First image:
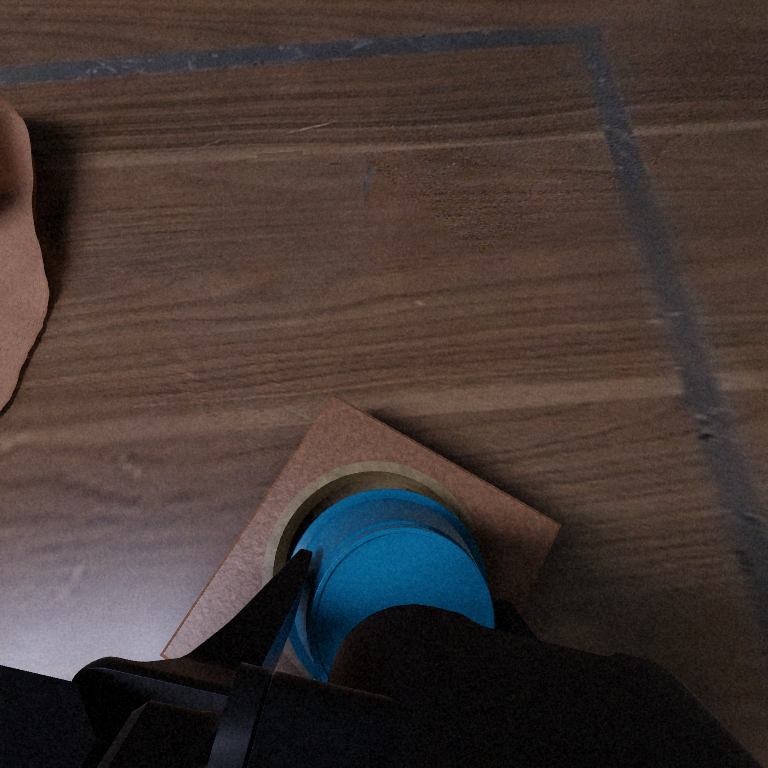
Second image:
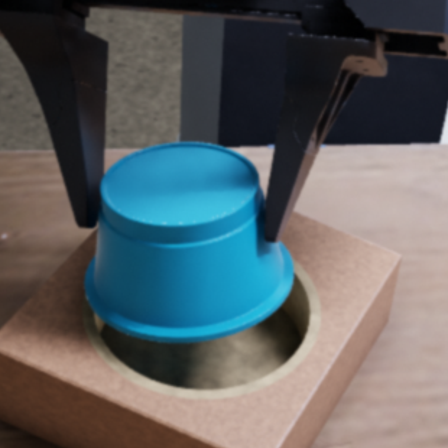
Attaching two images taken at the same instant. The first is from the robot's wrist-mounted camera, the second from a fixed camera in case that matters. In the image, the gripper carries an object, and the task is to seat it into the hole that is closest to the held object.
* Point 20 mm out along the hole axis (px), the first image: (373, 571)

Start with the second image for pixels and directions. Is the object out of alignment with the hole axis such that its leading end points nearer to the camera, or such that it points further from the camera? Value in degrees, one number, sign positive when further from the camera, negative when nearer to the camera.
-10

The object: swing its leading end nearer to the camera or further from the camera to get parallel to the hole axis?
Further
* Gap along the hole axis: 0.80 cm
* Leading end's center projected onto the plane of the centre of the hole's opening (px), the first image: (386, 592)
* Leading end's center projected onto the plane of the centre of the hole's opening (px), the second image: (190, 292)
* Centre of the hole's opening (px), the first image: (374, 571)
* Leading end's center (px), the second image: (191, 278)

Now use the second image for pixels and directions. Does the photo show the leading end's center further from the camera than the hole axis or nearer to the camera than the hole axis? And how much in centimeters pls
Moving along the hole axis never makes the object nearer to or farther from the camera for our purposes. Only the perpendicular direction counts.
Further, 0.71 cm
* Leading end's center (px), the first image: (387, 592)
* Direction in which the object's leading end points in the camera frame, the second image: [-0.07, 0.79, 0.61]
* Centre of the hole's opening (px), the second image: (204, 307)

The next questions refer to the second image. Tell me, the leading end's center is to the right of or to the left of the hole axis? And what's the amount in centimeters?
Left, 0.53 cm

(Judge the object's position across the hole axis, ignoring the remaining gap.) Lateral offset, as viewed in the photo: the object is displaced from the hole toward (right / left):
Left

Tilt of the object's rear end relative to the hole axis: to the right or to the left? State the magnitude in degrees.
Left, 7 degrees

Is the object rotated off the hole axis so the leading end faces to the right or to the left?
Right

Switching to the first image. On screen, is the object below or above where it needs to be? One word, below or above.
below
